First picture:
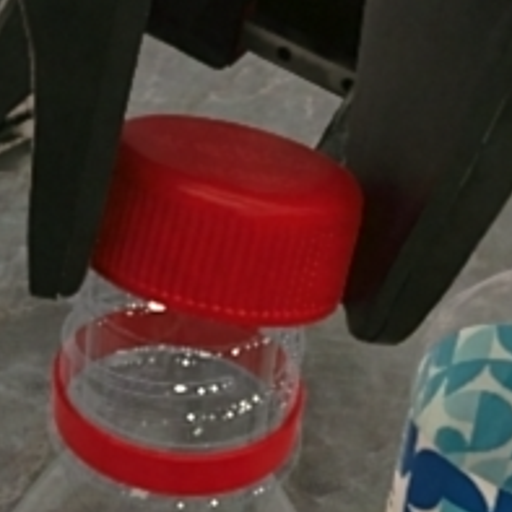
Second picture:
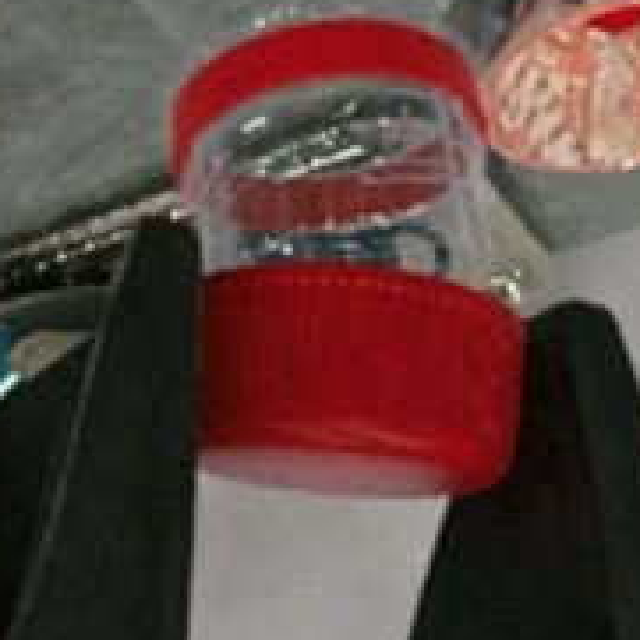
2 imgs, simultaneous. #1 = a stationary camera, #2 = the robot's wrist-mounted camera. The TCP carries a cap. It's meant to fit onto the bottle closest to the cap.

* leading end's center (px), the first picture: [205, 264]
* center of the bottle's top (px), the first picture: [186, 288]
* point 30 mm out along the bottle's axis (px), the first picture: [211, 31]
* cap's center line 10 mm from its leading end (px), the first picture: [227, 177]
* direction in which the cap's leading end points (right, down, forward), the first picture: [-0.17, 0.92, 0.35]
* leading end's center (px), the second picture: [347, 320]
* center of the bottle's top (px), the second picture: [351, 283]
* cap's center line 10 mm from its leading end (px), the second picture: [337, 441]
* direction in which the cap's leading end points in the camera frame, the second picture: [0.09, -0.96, 0.26]
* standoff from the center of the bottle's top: 4 mm
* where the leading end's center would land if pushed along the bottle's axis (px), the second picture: [340, 275]
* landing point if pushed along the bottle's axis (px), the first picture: [202, 296]
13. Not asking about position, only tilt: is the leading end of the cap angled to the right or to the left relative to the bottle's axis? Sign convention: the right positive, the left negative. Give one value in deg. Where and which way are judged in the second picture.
+12.2
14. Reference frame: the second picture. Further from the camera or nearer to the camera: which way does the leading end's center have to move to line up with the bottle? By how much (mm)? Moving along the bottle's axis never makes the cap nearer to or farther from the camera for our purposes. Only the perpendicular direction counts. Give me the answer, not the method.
further, 2 mm
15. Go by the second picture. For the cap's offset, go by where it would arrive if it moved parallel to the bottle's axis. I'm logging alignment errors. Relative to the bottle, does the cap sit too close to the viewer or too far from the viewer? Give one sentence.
It sits too close to the viewer.
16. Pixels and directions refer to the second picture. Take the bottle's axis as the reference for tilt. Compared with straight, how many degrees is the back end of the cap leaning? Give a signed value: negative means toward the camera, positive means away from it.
+4.2°
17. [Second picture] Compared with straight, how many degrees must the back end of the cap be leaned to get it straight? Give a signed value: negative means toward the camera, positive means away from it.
-4.2°
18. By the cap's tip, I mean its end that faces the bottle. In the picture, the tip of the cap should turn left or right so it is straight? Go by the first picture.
right
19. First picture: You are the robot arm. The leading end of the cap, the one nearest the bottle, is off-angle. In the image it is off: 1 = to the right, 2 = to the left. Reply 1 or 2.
2
